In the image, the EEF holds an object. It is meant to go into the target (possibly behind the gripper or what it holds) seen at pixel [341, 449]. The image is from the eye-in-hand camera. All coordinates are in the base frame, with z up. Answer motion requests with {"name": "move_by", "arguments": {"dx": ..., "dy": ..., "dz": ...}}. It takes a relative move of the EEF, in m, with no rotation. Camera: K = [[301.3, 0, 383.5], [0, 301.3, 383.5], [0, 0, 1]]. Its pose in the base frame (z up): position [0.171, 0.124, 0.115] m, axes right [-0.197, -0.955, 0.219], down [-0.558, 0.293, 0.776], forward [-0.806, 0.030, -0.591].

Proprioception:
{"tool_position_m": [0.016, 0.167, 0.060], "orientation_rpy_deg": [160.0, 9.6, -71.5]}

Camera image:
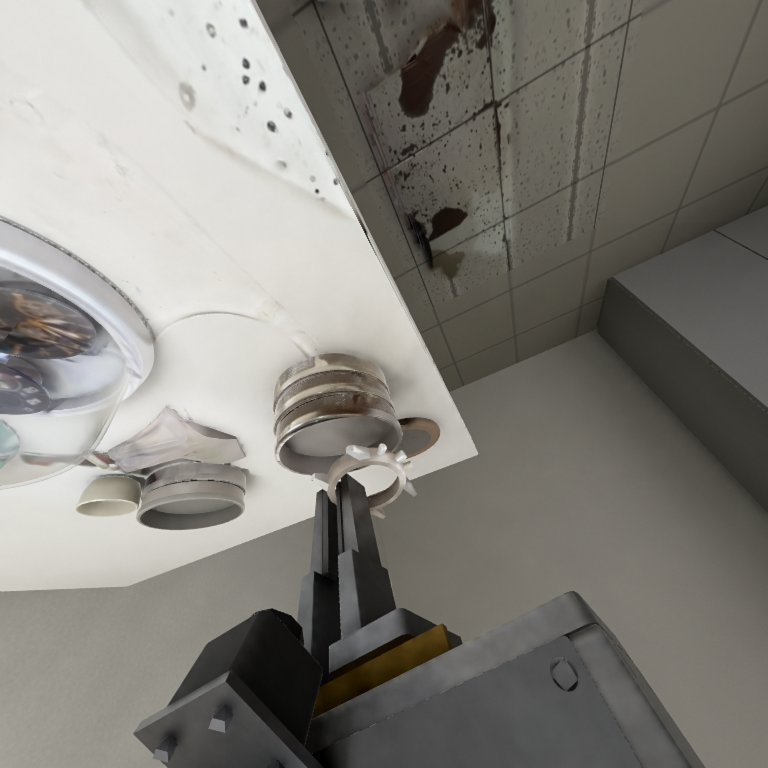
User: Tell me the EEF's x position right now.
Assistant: 0.016
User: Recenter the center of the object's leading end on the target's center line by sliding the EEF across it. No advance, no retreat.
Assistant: {"name": "move_by", "arguments": {"dx": 0.003, "dy": 0.010, "dz": 0.000}}
